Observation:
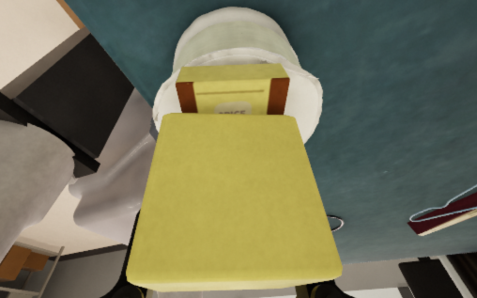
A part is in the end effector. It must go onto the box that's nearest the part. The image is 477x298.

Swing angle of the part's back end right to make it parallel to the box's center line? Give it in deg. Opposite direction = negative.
-1
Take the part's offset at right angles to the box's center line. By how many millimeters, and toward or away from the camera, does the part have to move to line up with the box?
11 mm away from the camera.
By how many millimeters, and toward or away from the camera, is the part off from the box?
11 mm toward the camera.
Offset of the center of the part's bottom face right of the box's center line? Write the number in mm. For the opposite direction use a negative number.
-7
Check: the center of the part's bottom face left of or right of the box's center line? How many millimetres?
Left, 7 mm
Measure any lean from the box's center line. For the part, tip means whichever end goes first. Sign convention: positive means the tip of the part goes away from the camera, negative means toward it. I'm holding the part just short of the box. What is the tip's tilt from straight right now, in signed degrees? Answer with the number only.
-6
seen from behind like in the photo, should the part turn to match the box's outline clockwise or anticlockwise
anticlockwise
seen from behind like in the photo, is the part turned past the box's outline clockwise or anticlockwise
clockwise
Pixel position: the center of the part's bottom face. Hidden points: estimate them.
[224, 148]
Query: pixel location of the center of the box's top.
[234, 152]
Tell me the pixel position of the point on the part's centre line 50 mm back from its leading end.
[228, 233]
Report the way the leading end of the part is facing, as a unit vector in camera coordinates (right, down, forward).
[-0.02, -0.75, 0.66]
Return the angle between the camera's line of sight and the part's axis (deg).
58°
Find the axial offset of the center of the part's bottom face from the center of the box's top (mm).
5 mm
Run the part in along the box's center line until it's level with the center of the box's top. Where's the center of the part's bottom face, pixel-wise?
[224, 143]
